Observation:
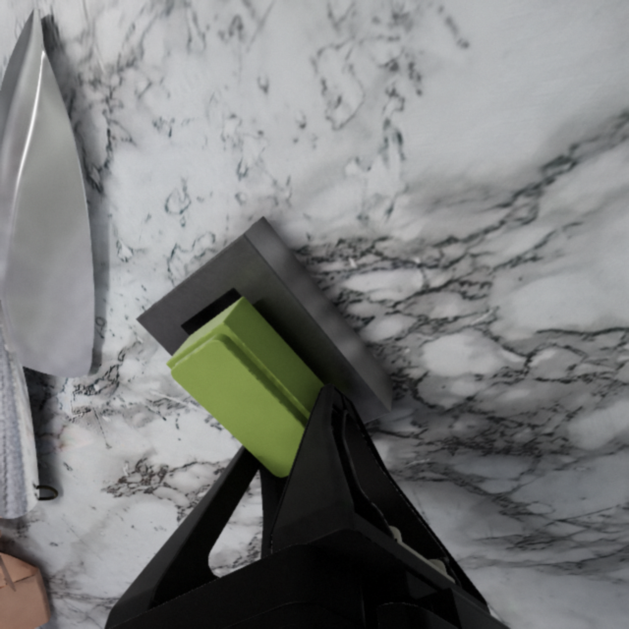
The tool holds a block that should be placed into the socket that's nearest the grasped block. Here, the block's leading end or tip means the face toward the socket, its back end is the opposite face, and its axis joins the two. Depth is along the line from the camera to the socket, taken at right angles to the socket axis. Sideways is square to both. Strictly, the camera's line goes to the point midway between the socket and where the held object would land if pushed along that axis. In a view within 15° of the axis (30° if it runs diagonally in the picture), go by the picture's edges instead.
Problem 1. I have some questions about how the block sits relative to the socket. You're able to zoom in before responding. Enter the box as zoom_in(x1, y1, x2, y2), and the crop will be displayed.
zoom_in(200, 130, 500, 430)
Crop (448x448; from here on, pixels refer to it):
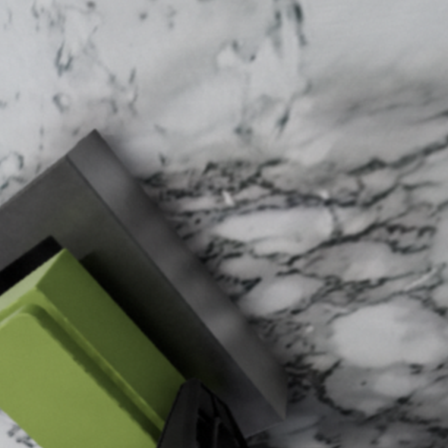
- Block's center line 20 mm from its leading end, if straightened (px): [80, 415]
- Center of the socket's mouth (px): [86, 350]
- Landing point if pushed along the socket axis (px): [114, 349]
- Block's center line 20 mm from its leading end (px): [80, 416]
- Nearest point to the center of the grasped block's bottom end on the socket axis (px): [78, 366]
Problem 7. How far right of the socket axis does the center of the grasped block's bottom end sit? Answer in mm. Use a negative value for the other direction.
6.4
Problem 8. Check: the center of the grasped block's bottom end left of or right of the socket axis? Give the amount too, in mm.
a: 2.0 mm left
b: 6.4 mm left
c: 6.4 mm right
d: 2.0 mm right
c
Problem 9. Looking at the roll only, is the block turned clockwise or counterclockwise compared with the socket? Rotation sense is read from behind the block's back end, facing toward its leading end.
Counterclockwise
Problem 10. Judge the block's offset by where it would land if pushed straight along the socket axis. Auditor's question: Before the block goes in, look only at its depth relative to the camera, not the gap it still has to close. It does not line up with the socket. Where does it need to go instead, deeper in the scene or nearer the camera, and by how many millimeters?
Deeper in the scene, 5.1 mm
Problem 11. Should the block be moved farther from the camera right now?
Yes
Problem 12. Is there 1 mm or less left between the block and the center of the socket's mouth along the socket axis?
No
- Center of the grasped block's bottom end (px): [106, 365]
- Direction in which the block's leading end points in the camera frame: [0.21, -0.49, 0.85]
